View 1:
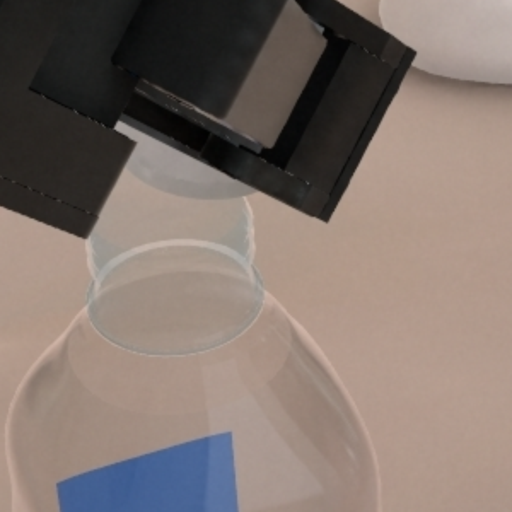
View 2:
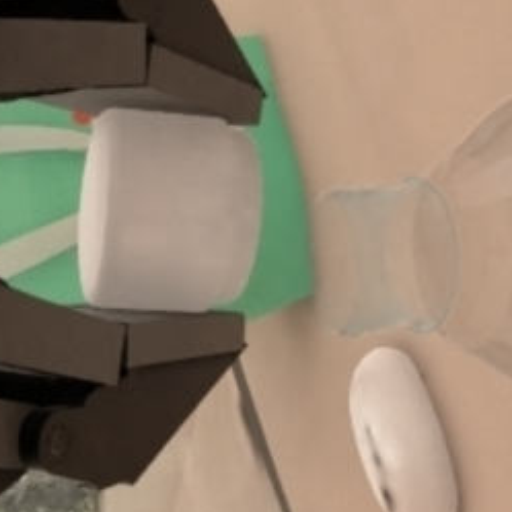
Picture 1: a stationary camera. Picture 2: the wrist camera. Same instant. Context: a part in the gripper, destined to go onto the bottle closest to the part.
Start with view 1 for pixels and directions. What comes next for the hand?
Swing the part's rear end 7° left and 5° away from the camera, pivoting on its leading end. Shift the part 6.9 mm left and 6.3 mm away from the camera. Then slide it straight on.
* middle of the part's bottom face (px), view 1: [206, 139]
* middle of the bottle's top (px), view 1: [167, 216]
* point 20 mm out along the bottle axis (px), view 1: [158, 111]
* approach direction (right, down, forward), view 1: [0.04, 0.82, 0.57]
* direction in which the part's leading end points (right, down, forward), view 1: [-0.08, 0.78, 0.63]
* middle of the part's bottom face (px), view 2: [234, 216]
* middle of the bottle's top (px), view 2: [336, 262]
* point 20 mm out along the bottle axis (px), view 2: [229, 273]
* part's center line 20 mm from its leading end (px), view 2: [118, 207]
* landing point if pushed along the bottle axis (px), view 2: [334, 209]
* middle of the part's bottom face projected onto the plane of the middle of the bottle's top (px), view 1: [213, 236]
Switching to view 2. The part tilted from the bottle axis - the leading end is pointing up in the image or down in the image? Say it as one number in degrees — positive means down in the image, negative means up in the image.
8
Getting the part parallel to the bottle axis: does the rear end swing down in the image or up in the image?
down
